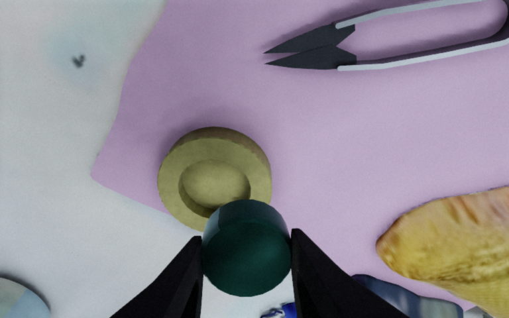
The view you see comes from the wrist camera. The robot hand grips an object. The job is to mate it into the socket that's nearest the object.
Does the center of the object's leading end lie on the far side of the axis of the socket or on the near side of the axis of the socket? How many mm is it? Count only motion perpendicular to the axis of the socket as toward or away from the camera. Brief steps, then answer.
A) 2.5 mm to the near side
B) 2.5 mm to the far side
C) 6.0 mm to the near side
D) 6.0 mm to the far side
Leading end at [245, 237], socket at [214, 190]
Gap along the axis ≈ 38.1 mm
Pushed straight in, it lands at [250, 186]
Its miss has a component of 9.8 px to the near side
Scale that way ≈ 1.64 px/mm
Offset = 9.8 / 1.64 = 6.0 mm
Answer: C
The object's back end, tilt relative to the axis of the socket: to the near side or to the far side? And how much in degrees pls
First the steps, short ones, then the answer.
Leading end at [245, 237]
10 mm back along its center line: [246, 252]
If it were straight, that would be at [244, 256]
The difference has a component of 3.5 px to the near side
At about 2.02 px/mm, that's 3.5 / 2.02 = 1.7 mm
Its back end leans asin(1.7 / 10) = 10° that way, so its leading end points to the far side
Answer: 10 degrees to the near side
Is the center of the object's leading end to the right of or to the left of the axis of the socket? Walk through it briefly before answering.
Leading end at [245, 237], socket at [214, 190]
Gap along the axis ≈ 38.1 mm
Pushed straight in, it lands at [250, 186]
Its miss has a component of 34.7 px right
Scale that way ≈ 1.95 px/mm
Offset = 34.7 / 1.95 = 17.8 mm
Answer: right
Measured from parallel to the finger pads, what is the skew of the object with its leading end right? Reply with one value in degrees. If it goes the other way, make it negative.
-1
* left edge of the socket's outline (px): [178, 183]
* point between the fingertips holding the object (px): [246, 245]
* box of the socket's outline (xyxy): [177, 157, 250, 219]
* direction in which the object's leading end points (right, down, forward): [-0.05, -0.31, 0.95]
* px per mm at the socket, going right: 1.9
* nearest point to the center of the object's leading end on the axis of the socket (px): [200, 241]
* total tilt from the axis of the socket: 11 degrees
